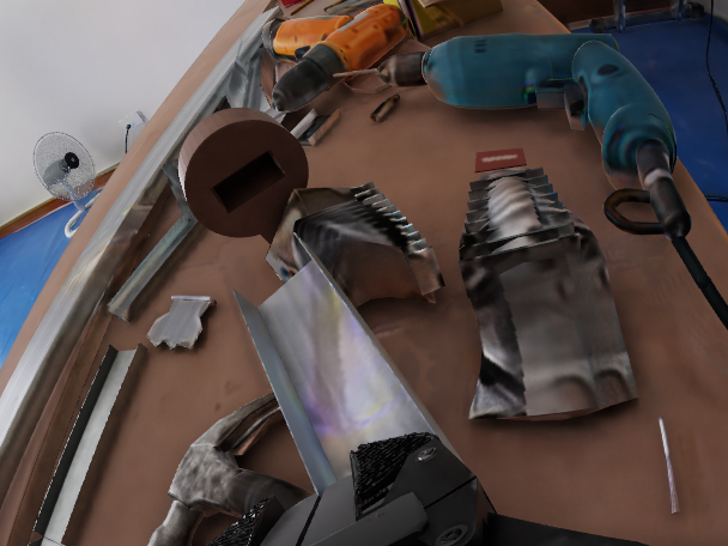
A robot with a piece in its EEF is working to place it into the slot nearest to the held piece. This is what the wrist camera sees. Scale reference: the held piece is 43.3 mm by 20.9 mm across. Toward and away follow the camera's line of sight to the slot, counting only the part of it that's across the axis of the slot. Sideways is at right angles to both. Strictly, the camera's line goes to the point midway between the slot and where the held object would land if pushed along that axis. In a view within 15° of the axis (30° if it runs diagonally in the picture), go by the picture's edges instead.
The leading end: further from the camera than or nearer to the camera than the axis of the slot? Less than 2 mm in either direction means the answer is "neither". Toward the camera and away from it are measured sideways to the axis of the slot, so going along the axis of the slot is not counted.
further
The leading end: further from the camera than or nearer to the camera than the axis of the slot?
further
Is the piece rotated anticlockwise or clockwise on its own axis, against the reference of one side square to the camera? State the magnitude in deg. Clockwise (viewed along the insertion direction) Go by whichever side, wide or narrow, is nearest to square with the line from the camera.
anticlockwise, 15°
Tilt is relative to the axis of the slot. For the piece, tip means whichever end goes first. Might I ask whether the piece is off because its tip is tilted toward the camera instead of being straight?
No
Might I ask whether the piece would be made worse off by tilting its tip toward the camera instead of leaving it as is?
No
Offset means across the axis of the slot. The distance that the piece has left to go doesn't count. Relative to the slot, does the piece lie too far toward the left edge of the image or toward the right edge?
It lies too far toward the left edge.
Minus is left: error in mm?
-13.1 mm
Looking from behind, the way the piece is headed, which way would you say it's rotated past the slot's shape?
Counterclockwise.
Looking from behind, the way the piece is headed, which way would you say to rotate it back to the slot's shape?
Clockwise.
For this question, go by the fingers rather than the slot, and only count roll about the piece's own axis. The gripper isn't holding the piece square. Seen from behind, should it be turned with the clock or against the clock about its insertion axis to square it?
It should be turned with the clock.
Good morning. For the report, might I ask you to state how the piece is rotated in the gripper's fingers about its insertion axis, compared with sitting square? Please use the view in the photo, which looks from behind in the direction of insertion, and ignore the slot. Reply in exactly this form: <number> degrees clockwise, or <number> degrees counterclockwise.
12 degrees counterclockwise
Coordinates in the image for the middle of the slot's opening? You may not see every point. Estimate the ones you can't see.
(248, 182)
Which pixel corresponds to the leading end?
(275, 272)
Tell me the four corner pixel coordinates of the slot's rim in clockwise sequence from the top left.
(209, 189), (270, 149), (286, 175), (227, 214)
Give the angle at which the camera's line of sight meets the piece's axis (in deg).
36°
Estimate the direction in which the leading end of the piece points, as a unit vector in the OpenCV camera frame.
[-0.30, -0.54, 0.79]
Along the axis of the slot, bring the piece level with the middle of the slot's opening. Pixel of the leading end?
(243, 213)
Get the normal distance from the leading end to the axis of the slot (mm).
22.1 mm
